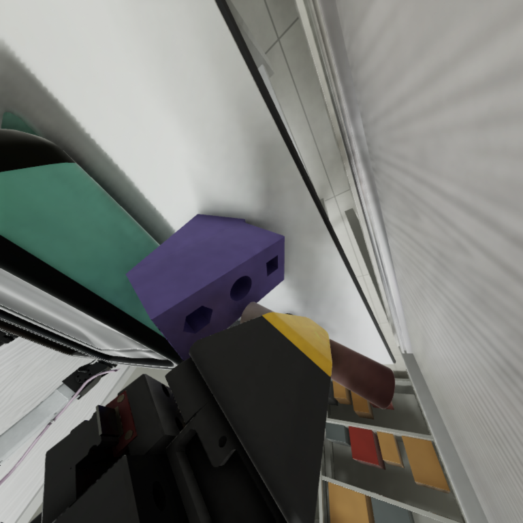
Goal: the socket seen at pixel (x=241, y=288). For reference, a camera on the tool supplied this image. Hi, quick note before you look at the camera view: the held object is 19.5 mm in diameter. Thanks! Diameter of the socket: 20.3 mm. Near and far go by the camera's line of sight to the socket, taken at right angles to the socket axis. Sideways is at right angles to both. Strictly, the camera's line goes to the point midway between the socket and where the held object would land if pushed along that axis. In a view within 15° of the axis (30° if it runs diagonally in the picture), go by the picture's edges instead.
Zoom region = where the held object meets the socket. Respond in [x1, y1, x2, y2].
[200, 230, 310, 340]
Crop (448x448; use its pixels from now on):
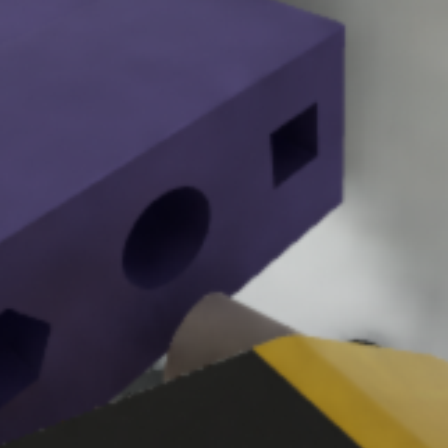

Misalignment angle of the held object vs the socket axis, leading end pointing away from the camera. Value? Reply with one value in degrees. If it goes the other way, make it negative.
-9

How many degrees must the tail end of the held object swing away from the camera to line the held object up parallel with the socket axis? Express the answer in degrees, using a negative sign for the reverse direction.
-9

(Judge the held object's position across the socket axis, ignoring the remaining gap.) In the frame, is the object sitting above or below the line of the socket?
Below

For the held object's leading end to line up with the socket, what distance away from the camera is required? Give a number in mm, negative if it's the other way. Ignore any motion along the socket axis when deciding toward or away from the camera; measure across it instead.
-12.9

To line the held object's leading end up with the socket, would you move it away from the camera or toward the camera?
toward

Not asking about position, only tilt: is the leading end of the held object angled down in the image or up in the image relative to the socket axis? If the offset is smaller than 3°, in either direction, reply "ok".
down

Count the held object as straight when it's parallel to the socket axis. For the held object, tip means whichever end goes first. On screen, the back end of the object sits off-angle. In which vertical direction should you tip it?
Down

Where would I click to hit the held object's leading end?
[193, 341]

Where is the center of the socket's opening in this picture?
[168, 238]

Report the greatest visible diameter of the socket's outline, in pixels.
116 px

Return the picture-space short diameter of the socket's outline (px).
69 px

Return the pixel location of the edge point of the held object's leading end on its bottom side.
[167, 392]

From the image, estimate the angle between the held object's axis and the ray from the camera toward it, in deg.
68°

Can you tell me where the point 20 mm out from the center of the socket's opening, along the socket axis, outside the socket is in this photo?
[248, 295]

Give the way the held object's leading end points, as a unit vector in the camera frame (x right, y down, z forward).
[-0.85, -0.31, 0.42]

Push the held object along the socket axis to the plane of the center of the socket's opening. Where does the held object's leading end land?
[162, 315]
